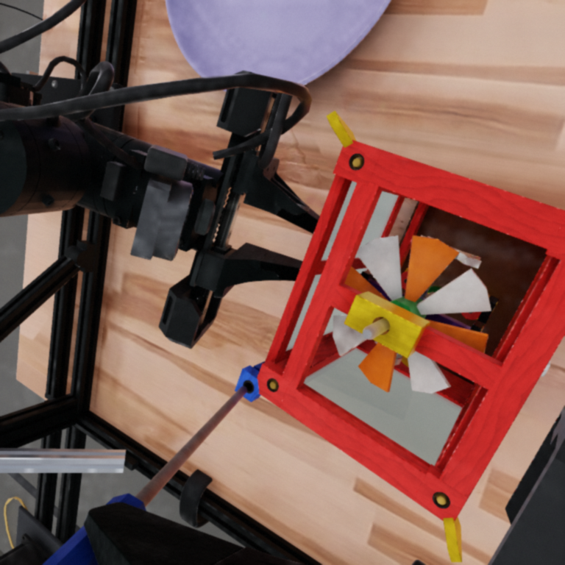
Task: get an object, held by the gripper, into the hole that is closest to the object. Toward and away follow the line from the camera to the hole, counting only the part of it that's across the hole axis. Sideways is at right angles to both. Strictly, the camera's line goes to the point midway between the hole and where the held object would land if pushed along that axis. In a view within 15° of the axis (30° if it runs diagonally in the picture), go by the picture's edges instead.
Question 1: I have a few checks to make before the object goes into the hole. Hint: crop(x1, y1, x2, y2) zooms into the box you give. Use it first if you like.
crop(190, 340, 290, 440)
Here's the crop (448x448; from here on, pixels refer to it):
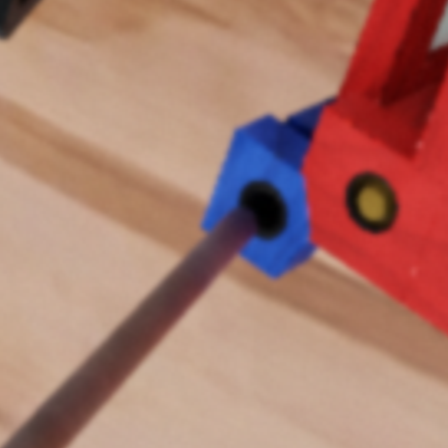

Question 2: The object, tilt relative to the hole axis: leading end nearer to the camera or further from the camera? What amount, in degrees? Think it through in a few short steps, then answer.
If it were straight, the object would be seen about 40° from end-on
It's seen about 21° from end-on
Its back end leans 40 - 21 = 19° nearer to the camera, so its leading end points further from the camera
=> 19 degrees further

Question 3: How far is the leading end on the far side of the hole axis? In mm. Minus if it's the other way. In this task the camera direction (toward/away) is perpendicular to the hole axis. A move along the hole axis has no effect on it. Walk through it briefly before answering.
Leading end at (247, 217), hole at (262, 210)
Gap along the axis ≈ 3.6 mm
Pushed straight in, it lands at (263, 208)
Its miss has a component of 1.1 px nearer to the camera
Scale that way ≈ 5.97 px/mm
Offset = 1.1 / 5.97 = 0.2 mm
=> -0.2

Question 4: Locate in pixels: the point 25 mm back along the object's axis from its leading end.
(194, 275)

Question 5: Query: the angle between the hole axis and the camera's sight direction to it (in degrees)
39

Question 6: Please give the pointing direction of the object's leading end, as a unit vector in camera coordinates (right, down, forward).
[0.17, -0.03, 0.99]

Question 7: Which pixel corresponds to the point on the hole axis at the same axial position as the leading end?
(246, 218)

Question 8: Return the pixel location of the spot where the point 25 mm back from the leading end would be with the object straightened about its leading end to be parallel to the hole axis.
(124, 279)

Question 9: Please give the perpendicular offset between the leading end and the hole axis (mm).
0.2
